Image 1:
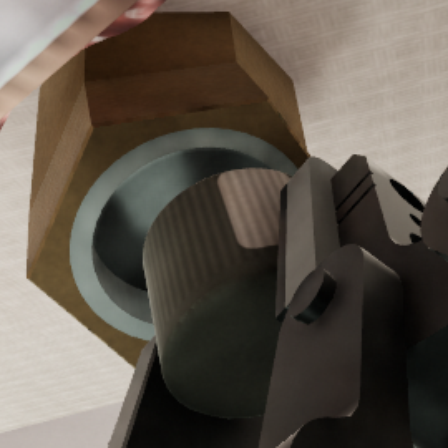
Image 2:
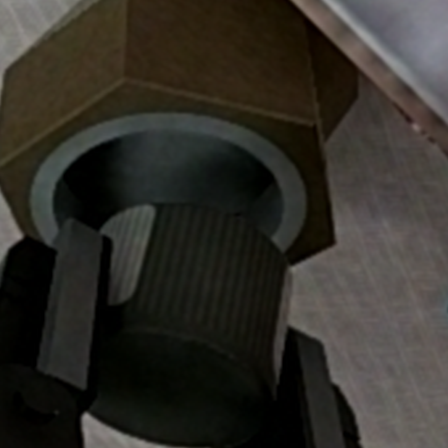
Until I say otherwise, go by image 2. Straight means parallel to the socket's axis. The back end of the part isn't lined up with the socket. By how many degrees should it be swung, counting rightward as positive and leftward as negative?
+11°
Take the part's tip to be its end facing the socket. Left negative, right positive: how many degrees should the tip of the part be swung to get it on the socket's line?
-11°
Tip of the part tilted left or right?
Right
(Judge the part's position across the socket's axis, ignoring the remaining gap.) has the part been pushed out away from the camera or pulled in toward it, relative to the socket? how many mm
pushed out away from the camera, 4.4 mm
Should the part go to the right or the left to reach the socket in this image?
The left
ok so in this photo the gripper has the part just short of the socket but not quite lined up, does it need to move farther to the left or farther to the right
farther to the left
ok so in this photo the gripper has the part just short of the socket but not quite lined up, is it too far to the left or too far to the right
too far to the right
